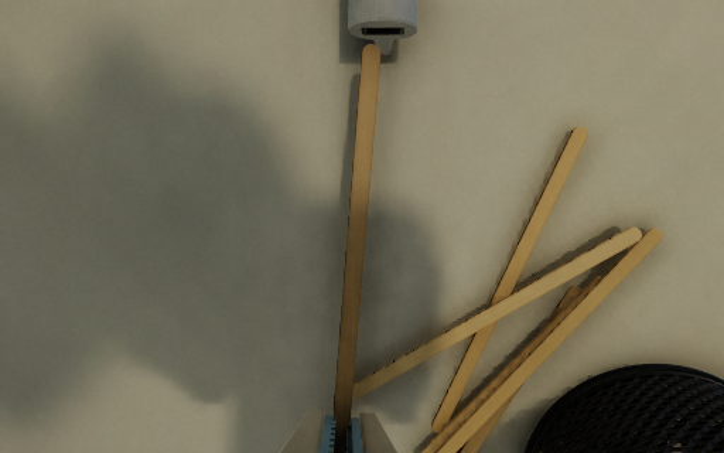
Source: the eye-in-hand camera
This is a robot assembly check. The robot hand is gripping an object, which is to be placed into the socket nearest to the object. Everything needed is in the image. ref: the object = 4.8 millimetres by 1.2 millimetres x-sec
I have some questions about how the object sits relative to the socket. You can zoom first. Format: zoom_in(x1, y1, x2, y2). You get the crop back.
zoom_in(310, 0, 490, 180)
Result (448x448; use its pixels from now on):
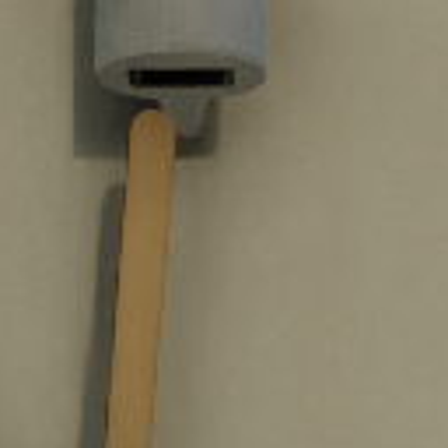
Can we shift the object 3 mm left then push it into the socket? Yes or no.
No. That move goes the wrong way. Swing the object's rear end 4° right and 4° away from the camera, pivoting on its leading end. Turn it 15° counterclockwise, as seen from its rear end. Shift the object 3 mm right. Then guide it straight in.
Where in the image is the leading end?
(154, 111)
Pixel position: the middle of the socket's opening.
(181, 78)
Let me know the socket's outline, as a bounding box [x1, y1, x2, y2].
[136, 70, 225, 85]
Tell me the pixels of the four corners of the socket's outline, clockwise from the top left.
(136, 70), (225, 70), (224, 85), (139, 85)
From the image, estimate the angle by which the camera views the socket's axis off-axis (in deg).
75
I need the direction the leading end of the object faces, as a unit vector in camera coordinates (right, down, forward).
[0.08, -0.99, -0.09]
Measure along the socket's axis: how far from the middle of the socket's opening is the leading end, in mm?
3 mm
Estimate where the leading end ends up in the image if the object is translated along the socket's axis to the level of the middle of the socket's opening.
(154, 79)
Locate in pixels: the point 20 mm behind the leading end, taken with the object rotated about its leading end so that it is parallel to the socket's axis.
(150, 316)
